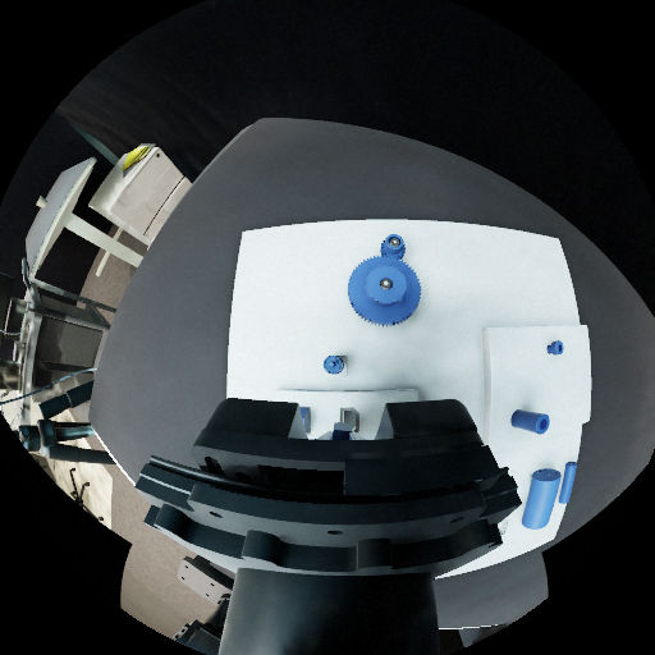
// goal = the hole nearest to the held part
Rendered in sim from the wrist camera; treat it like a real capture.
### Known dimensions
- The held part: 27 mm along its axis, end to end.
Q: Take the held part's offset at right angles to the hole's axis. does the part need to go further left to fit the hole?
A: no
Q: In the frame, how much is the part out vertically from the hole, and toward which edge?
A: 6 mm, toward the bottom edge
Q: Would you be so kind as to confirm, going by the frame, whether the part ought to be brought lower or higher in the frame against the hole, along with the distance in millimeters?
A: Higher, 6 mm
